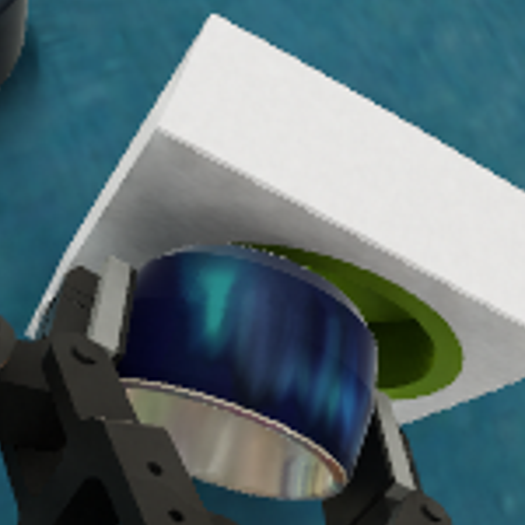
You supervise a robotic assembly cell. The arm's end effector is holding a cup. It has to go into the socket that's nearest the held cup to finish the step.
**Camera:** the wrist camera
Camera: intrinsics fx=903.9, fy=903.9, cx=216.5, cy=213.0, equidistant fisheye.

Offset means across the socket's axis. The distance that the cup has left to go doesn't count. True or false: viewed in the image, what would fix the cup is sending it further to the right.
True
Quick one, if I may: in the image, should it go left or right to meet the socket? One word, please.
right
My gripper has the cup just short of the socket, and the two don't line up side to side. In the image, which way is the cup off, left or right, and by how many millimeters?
Left, 14 mm
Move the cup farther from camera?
Yes
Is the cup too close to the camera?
Yes.
